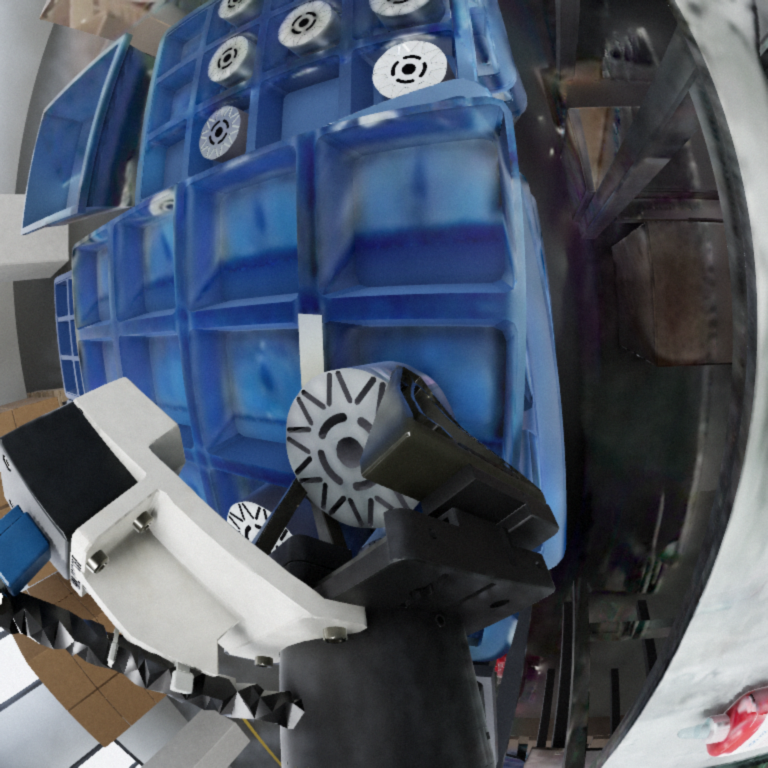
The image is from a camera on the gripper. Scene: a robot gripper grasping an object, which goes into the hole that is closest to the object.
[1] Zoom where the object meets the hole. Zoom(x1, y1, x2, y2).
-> zoom(250, 240, 660, 650)
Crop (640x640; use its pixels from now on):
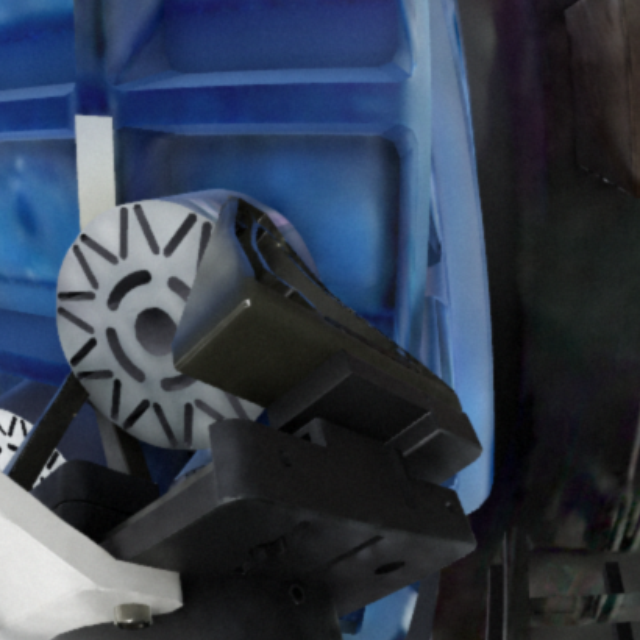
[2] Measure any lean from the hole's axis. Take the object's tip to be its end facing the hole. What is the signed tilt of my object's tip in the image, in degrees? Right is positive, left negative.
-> 4°
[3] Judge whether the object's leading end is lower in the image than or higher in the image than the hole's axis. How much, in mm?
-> lower, 9.1 mm
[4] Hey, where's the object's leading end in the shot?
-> (218, 298)
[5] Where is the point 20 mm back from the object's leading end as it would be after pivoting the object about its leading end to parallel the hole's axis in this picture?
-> (194, 319)
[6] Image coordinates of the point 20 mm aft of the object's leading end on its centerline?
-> (190, 313)
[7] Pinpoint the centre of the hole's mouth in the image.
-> (255, 270)
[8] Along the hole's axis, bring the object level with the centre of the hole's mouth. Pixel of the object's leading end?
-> (226, 291)
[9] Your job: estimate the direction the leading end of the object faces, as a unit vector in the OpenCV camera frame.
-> [0.45, -0.13, 0.89]
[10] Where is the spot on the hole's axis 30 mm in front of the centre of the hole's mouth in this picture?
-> (223, 298)
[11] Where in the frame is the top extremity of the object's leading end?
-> (222, 189)
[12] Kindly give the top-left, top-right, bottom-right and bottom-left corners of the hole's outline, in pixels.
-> (109, 126), (419, 123), (402, 416), (129, 377)
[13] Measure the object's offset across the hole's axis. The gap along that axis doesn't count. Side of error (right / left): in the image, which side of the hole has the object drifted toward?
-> Left
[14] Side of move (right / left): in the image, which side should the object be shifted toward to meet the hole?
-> Right
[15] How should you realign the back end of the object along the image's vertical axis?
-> Tilt it down
